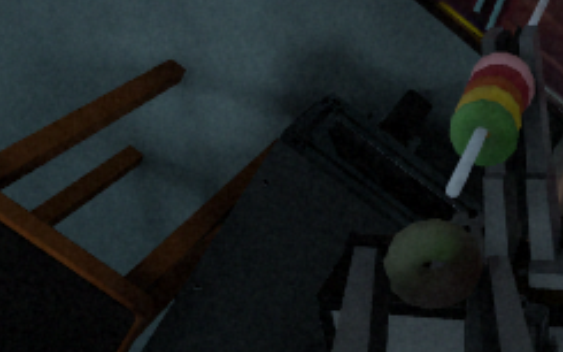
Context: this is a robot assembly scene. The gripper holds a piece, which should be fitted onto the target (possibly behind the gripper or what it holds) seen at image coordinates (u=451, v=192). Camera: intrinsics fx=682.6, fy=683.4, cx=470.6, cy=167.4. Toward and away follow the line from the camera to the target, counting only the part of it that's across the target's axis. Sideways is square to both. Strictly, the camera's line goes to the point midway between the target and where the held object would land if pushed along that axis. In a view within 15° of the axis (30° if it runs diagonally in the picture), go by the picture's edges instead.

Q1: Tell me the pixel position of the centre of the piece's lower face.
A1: (433, 251)

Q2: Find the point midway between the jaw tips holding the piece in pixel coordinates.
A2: (429, 281)

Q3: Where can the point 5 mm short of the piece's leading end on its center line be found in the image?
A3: (433, 268)

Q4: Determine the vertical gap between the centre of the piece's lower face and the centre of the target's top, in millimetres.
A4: 22.3 mm

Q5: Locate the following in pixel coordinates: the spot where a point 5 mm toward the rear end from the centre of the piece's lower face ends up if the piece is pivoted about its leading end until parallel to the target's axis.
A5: (425, 266)

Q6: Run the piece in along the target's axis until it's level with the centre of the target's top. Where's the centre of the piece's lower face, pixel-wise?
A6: (461, 193)

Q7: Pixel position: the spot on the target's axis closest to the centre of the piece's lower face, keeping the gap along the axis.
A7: (422, 250)

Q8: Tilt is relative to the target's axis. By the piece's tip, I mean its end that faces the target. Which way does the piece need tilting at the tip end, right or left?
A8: Right

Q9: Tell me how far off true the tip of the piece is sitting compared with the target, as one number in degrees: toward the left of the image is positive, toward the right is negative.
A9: 17.0°
